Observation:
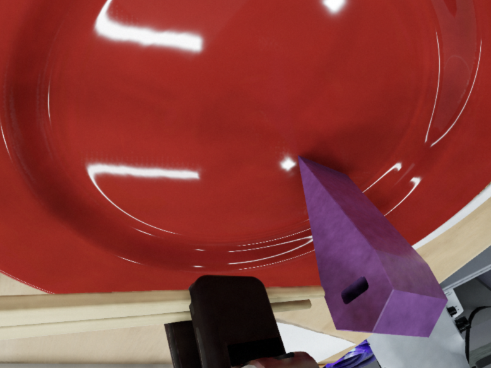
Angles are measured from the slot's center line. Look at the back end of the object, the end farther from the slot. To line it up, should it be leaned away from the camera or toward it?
Away
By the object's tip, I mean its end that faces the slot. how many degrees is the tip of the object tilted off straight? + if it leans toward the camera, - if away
-2.8°
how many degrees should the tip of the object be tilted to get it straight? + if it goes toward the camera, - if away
+2.8°
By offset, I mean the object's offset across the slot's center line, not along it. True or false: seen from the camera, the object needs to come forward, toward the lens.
True
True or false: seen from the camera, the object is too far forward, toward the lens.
False
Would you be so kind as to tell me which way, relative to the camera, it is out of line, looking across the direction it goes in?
Away from the camera
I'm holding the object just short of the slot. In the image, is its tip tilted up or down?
Up
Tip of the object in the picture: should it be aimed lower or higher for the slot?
lower
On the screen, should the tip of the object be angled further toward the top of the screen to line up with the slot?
No
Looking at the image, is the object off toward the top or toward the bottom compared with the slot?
It's off toward the bottom of the image.
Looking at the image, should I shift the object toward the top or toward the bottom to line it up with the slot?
Shift it toward the top of the image.
